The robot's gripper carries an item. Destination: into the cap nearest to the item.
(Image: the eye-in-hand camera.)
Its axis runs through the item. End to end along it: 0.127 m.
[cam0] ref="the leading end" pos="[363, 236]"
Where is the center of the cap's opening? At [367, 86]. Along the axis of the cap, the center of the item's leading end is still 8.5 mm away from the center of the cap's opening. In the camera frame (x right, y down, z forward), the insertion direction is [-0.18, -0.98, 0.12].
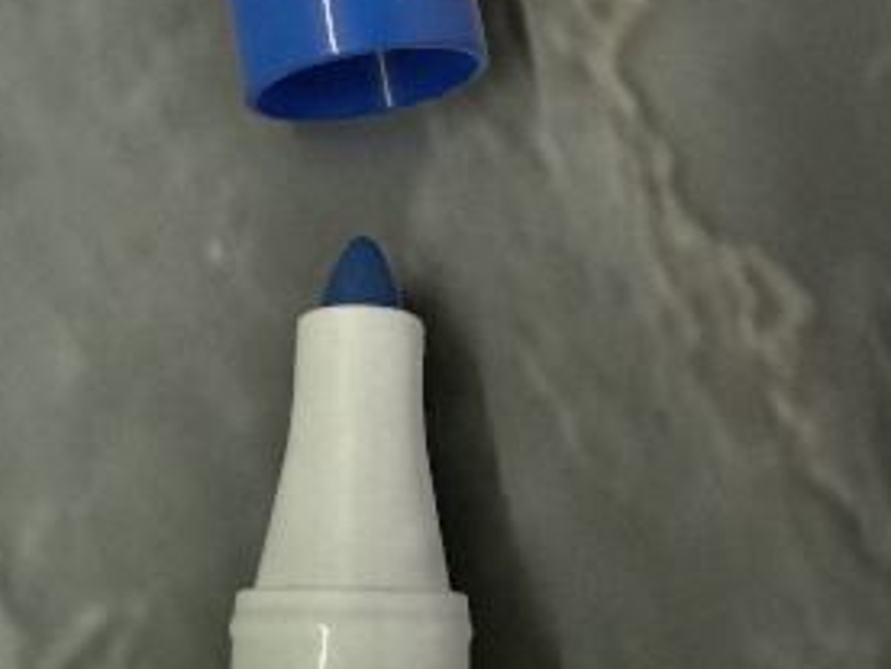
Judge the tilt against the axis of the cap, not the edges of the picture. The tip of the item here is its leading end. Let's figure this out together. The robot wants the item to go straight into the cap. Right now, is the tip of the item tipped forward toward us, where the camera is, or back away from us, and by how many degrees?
Back away from us, 11 degrees.
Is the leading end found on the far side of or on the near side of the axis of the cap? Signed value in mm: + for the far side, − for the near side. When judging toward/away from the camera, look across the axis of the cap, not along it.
0.0
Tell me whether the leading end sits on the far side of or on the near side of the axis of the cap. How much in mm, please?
0.0 mm
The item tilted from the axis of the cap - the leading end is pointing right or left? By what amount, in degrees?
right, 11°
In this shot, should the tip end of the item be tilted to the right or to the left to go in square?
It should be tilted to the left.
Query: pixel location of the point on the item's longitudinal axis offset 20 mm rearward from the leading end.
[352, 607]
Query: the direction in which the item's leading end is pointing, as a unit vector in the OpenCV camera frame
[0.02, -0.95, 0.30]
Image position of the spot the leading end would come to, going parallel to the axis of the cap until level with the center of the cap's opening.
[336, 91]
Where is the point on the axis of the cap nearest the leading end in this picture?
[394, 231]
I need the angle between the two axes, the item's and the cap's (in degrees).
15°
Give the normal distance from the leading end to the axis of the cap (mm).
1.8 mm
